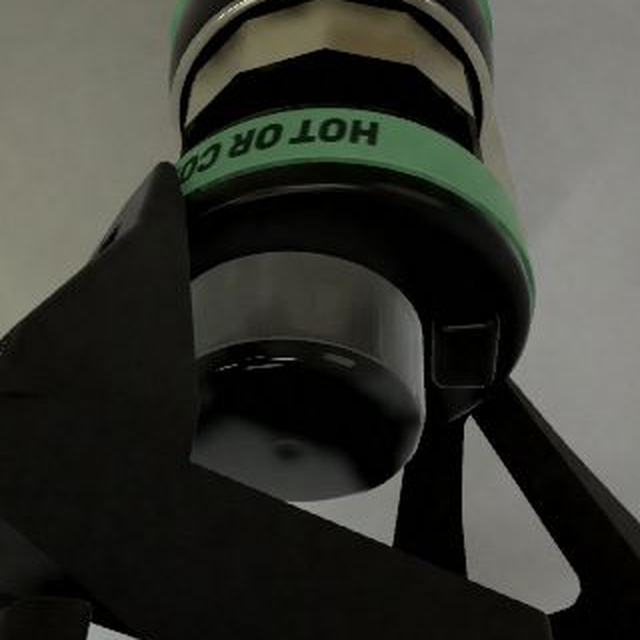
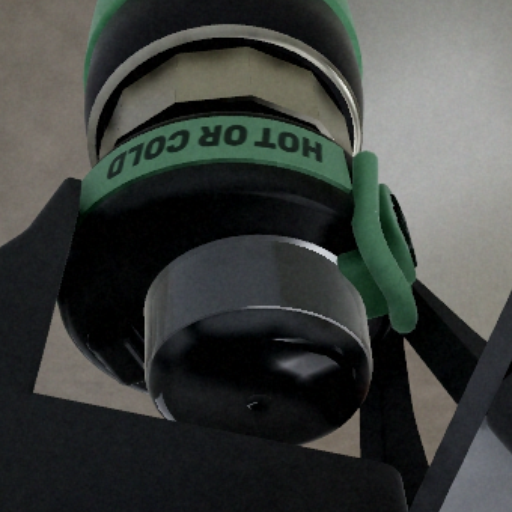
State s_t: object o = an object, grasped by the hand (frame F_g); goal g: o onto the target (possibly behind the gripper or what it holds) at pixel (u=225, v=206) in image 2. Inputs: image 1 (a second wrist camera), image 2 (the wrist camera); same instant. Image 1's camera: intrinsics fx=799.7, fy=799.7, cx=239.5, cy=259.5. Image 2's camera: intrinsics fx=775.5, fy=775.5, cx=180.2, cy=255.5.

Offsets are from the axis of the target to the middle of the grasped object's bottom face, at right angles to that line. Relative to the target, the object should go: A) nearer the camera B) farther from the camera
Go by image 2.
B

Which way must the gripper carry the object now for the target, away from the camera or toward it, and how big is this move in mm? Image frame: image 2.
Away from the camera, 3.8 mm.

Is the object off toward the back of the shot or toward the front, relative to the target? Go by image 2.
Toward the front
